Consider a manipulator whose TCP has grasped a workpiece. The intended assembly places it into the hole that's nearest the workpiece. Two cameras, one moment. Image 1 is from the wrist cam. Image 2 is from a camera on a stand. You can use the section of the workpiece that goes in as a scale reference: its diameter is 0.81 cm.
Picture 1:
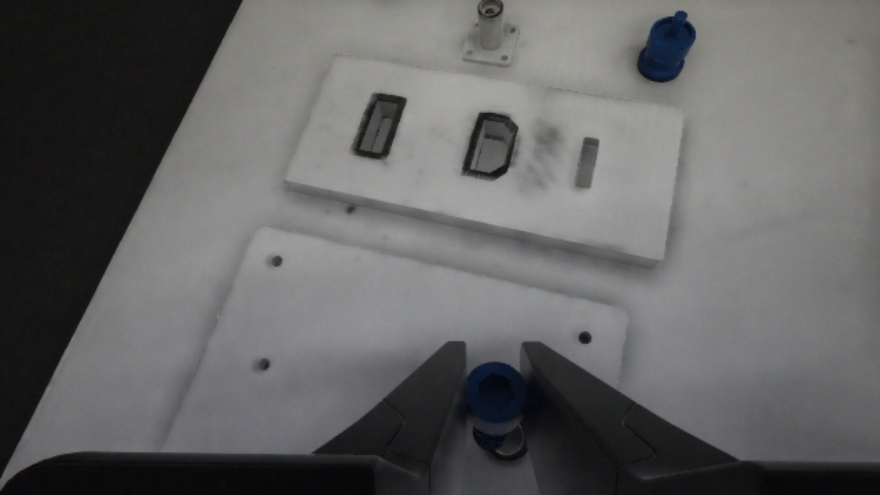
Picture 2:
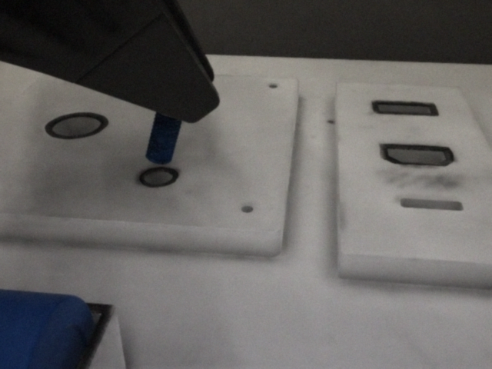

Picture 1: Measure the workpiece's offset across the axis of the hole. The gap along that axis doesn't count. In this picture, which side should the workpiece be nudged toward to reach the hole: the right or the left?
It should be nudged toward the right.

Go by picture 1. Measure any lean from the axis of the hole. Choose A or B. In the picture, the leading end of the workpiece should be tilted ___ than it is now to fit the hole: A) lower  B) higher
B

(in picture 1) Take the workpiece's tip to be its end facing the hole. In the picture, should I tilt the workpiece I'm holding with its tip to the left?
No

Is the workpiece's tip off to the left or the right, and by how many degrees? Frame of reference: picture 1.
The left, 4°

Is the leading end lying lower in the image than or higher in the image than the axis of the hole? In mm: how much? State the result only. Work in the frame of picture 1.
Higher, 0.6 mm

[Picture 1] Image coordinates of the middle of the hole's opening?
(506, 436)

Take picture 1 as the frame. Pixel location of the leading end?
(489, 433)

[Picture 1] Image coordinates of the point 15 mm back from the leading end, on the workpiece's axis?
(492, 412)

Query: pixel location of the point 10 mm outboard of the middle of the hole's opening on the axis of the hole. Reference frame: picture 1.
(507, 436)

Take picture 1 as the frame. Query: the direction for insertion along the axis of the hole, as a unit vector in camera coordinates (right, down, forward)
[0.11, 0.34, 0.93]

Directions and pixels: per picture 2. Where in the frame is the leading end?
(158, 157)

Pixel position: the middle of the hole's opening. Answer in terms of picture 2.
(158, 176)

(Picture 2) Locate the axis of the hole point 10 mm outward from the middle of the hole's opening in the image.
(155, 147)

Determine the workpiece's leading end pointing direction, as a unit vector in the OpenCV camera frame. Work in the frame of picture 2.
[-0.29, 0.80, 0.52]

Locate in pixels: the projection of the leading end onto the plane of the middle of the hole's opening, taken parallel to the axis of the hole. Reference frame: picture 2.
(159, 169)

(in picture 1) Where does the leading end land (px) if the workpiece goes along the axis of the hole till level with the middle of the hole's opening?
(489, 433)
